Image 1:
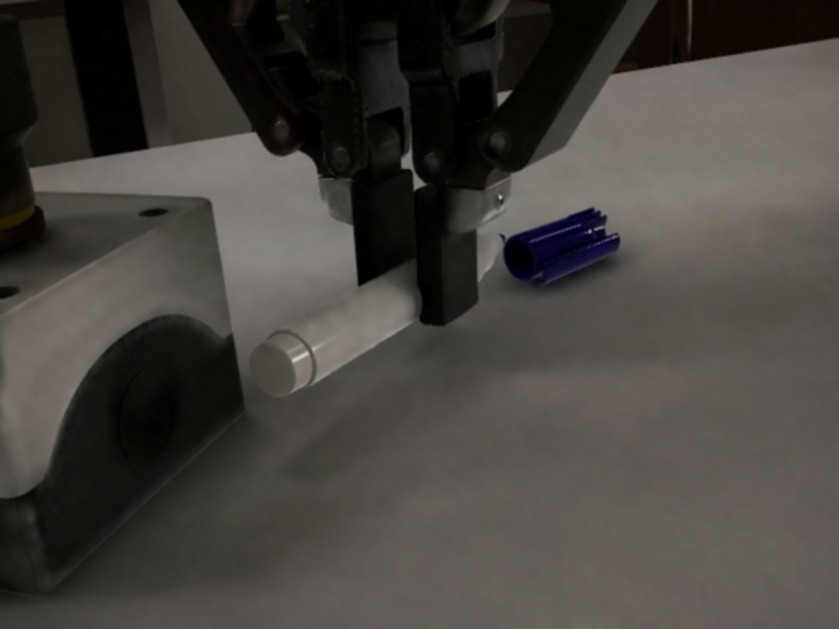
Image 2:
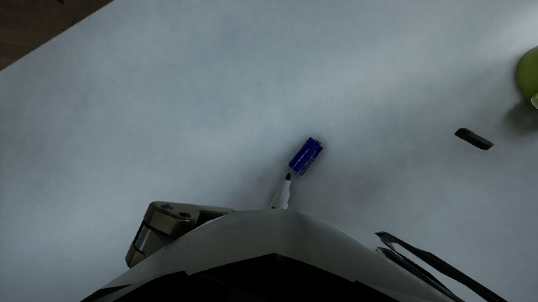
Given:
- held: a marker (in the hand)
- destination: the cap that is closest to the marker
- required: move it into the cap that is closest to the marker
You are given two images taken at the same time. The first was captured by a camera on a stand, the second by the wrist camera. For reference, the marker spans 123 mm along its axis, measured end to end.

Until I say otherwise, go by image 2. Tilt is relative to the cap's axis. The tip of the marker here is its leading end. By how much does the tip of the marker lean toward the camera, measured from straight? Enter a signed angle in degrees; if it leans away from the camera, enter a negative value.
-3°
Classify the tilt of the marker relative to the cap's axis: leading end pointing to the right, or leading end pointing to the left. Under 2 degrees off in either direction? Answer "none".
Left
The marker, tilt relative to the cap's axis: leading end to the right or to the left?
Left
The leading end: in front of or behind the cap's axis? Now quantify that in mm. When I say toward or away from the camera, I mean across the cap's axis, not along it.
8.7 mm in front
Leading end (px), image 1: (503, 237)
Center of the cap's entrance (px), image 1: (519, 258)
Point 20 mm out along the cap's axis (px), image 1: (474, 275)
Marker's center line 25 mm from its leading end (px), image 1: (468, 257)
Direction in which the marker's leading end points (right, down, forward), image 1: [0.48, -0.30, 0.82]
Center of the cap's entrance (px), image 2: (293, 168)
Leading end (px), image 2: (289, 172)
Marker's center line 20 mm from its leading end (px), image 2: (283, 192)
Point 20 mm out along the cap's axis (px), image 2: (280, 183)
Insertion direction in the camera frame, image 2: [0.64, -0.76, 0.08]
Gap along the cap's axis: 6.1 mm
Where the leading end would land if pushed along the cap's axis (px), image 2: (293, 168)
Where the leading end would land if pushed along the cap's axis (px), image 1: (516, 232)
